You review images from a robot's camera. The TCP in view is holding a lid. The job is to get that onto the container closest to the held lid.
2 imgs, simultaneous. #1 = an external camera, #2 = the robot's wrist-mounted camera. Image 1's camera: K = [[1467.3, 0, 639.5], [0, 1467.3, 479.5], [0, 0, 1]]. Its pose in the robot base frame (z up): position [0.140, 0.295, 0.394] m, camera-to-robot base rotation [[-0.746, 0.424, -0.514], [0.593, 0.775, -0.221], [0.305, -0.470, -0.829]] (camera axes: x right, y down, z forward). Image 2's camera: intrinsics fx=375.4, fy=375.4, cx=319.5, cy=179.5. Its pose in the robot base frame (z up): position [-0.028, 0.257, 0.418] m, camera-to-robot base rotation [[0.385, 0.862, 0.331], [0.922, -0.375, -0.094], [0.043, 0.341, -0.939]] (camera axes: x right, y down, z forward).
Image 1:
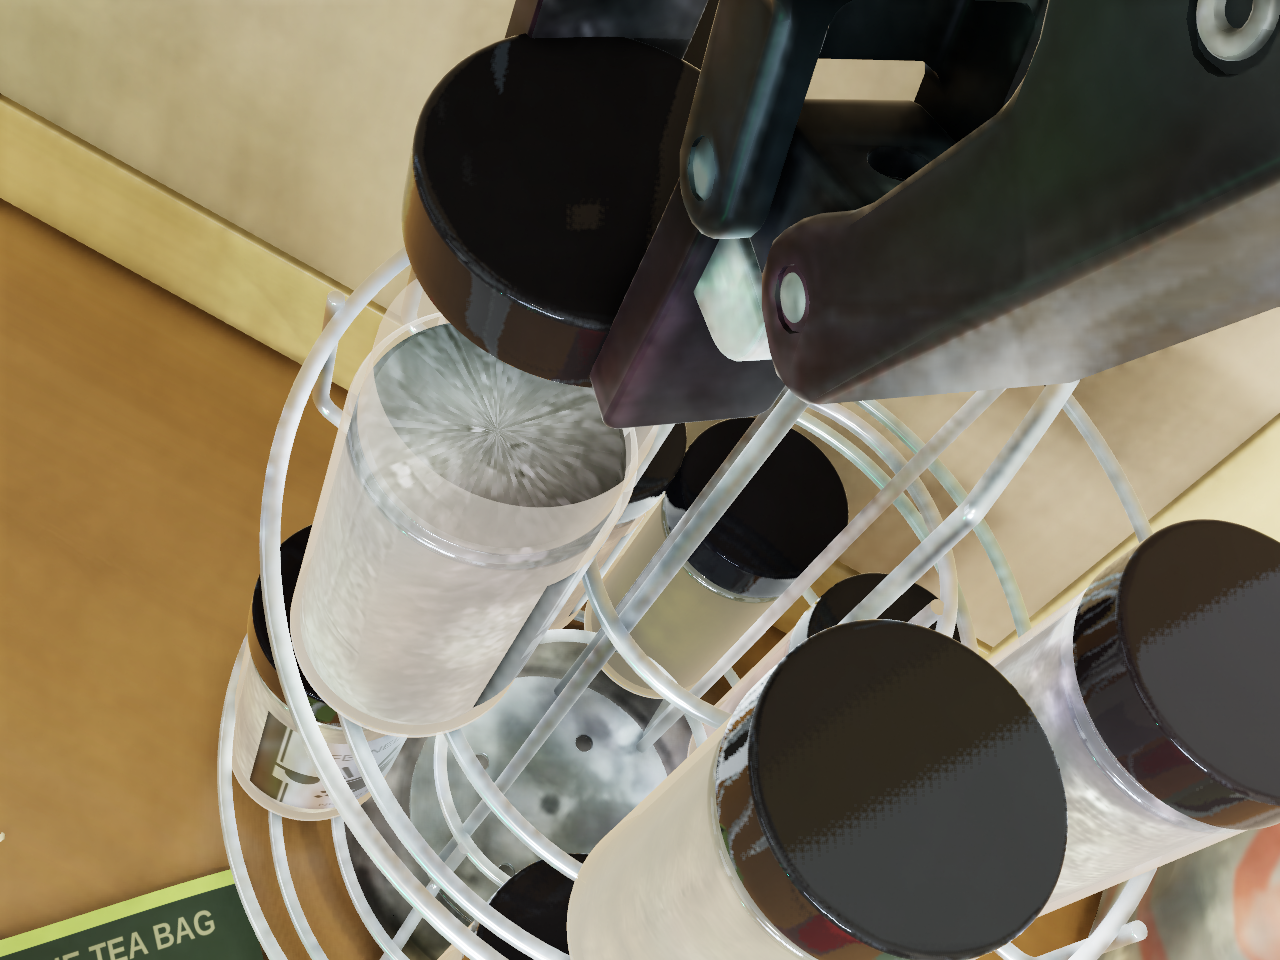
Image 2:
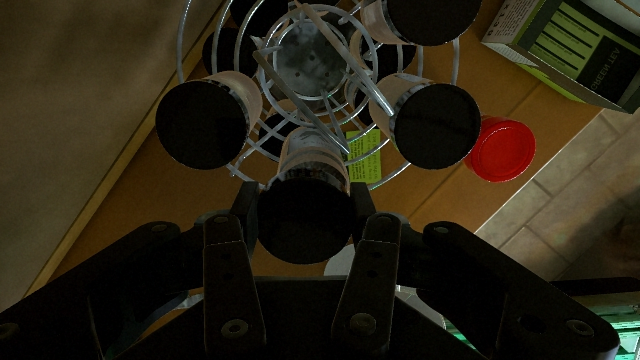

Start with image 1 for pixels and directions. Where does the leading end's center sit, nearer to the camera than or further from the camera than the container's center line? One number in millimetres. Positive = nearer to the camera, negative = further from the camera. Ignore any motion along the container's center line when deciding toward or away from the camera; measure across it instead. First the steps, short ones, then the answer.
Image 1: leading end at (584, 235), container at (497, 428)
Image 2: leading end at (304, 210), container at (312, 187)
Let g be the gap along the axis, d the offset away from image 1's camera, and s the offset to the right in image 1
s ≈ -0.1 mm
In image 1 it looks 26.1 mm out along the axis: 0.55 g + 0.84 d = 26.1
In image 2 it looks 10.9 mm out along the axis: 0.36 g - 0.56 d - 0.75 s = 10.9
Solving: g = 38.8 mm, d = 5.6 mm
Final answer: -5.6

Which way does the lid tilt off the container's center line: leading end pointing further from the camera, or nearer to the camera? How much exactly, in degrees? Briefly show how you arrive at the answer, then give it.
If it were straight, the lid would be seen about 41° from end-on
It's seen about 40° from end-on
Its rear end leans 41 - 40 = 1° nearer to the camera, so its leading end points further from the camera
Final answer: 1° further

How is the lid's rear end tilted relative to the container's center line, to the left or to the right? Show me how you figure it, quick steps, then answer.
Leading end at (584, 235)
10 mm back along its center line: (601, 182)
If it were straight, that would be at (607, 183)
The difference has a component of 5.5 px to the left
At about 8.59 px/mm, that's 5.5 / 8.59 = 0.6 mm
Its rear end leans asin(0.6 / 10) = 3° that way, so its leading end points to the right
Final answer: left
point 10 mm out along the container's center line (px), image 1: (514, 392)
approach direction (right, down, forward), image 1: [-0.30, 0.47, 0.83]
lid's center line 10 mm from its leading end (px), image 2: (304, 221)
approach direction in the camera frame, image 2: [-0.04, -0.34, 0.94]
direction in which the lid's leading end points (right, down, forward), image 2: [-0.03, -0.40, 0.91]
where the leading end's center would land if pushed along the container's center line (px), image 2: (304, 182)
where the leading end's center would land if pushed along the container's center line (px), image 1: (510, 398)

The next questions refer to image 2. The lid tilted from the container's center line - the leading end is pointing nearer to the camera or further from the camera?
nearer

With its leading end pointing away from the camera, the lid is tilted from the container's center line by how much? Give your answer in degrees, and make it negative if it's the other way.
-4
